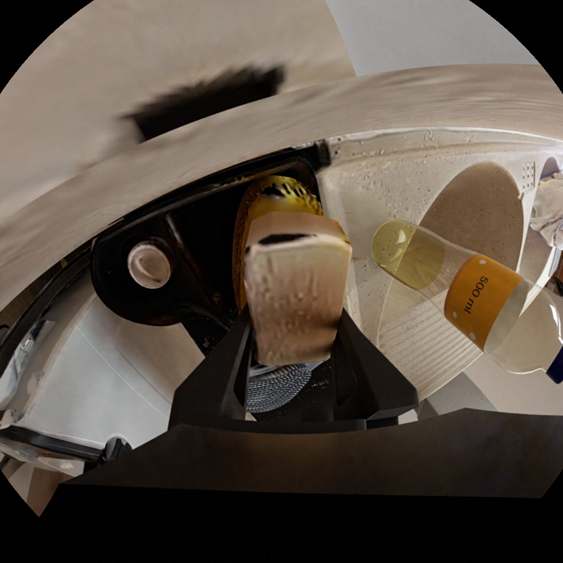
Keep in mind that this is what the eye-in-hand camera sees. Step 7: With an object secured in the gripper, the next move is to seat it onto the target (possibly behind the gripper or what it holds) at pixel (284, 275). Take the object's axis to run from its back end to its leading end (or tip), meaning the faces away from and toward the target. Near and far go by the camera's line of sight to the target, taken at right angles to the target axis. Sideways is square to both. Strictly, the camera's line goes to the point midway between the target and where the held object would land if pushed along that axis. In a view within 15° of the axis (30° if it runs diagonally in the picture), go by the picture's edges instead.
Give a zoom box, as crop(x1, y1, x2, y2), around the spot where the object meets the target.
crop(130, 80, 430, 380)
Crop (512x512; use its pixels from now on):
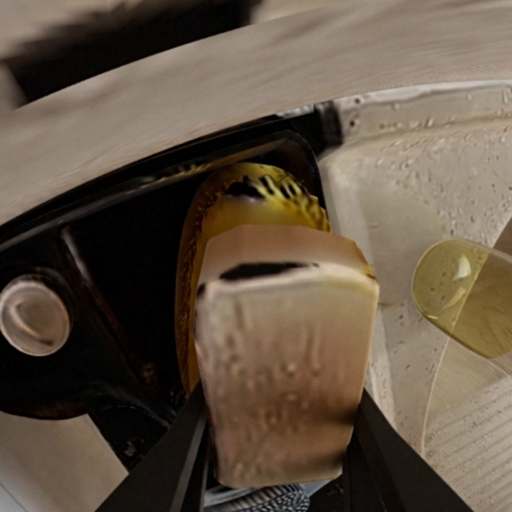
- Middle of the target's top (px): [263, 334]
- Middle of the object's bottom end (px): [277, 345]
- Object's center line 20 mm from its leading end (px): [278, 386]
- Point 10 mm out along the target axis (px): [270, 345]
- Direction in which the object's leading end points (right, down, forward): [0.02, -0.62, 0.78]
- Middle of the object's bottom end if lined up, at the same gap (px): [277, 359]
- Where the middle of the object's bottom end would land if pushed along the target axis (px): [263, 321]

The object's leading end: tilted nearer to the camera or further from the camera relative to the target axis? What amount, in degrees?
3° nearer

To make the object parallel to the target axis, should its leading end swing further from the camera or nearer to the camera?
Further

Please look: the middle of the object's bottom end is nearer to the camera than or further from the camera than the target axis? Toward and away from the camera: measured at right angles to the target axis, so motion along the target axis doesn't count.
Nearer

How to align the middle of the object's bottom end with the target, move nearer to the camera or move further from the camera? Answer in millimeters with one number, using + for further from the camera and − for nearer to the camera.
5.0

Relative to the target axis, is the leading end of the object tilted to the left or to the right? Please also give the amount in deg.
18° right

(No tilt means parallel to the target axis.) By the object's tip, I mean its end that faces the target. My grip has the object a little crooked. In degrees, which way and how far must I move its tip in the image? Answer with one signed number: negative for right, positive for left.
18°
